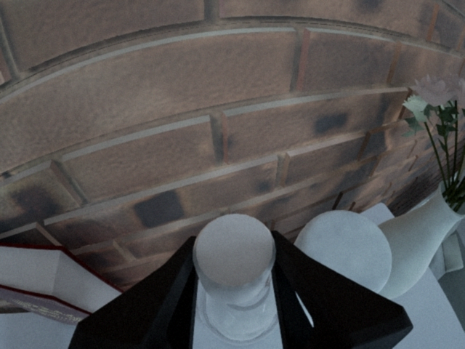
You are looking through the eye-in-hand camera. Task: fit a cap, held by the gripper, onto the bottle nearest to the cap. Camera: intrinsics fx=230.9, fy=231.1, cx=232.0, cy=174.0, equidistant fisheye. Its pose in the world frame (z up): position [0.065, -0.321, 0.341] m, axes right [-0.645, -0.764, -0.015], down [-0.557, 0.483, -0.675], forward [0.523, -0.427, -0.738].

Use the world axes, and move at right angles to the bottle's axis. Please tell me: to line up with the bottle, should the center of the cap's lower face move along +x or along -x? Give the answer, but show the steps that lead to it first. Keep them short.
Move right ≈ 7.0 mm, along [-0.69, -0.72, 0.00]
Move farther from the camera ≈ 4.8 mm, along [0.72, -0.69, 0.00]
x: 7.0 × -0.69 + 4.8 × 0.72 = -1.4 mm
=> -x
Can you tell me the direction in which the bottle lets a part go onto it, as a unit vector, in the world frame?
[0.00, 0.00, -1.00]
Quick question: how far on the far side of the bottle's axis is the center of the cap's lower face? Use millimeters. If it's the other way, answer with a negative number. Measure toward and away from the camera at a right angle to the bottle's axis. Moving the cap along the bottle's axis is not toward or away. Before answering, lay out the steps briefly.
Lower end at [233, 270], bottle at [245, 273]
Gap along the axis ≈ 20.5 mm
Pushed straight on, it lands at [234, 280]
Its miss has a component of 7.3 px closer to the camera
Scale that way ≈ 1.52 px/mm
Offset = 7.3 / 1.52 = 4.8 mm
=> -4.8
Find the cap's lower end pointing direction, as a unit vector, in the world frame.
[0.02, 0.01, -1.00]
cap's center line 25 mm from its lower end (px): [234, 252]
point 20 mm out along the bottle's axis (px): [247, 262]
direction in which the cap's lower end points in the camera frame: [0.00, 0.67, 0.74]
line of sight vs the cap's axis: 18°
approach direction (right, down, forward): [0.01, 0.68, 0.74]
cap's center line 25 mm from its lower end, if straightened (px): [233, 251]
